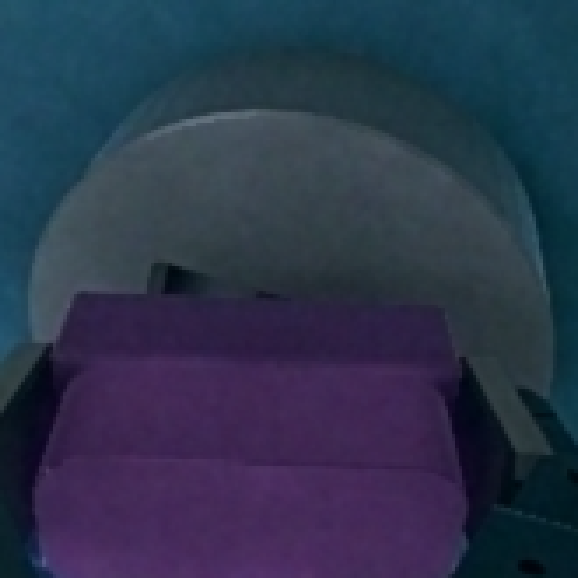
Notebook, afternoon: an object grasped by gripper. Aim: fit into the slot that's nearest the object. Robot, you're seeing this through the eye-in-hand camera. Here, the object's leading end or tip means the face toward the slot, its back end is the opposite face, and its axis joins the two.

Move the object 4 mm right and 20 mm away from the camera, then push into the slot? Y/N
No. Swing the object's back end 8 degrees left, pivoting on its leading end. Twist it 11 degrees clockwise, as seen from its back end. Then make that move, and push it straight in.
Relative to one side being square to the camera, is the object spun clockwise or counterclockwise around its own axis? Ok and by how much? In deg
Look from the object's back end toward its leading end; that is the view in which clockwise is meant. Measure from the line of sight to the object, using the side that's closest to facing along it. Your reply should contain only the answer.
0 degrees
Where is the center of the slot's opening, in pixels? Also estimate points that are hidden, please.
(283, 360)
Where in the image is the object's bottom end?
(258, 371)
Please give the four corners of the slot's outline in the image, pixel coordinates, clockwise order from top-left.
(152, 259), (449, 345), (401, 451), (130, 374)
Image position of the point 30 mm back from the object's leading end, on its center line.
(253, 492)
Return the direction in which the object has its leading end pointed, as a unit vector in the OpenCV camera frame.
[-0.02, -0.55, 0.84]
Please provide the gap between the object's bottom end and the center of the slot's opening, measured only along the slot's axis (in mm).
30 mm
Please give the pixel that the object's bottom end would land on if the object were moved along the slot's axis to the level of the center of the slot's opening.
(283, 282)
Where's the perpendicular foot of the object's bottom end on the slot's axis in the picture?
(260, 454)
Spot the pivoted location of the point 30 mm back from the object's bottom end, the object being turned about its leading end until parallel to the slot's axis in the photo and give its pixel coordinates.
(224, 491)
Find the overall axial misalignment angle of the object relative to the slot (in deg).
8 degrees
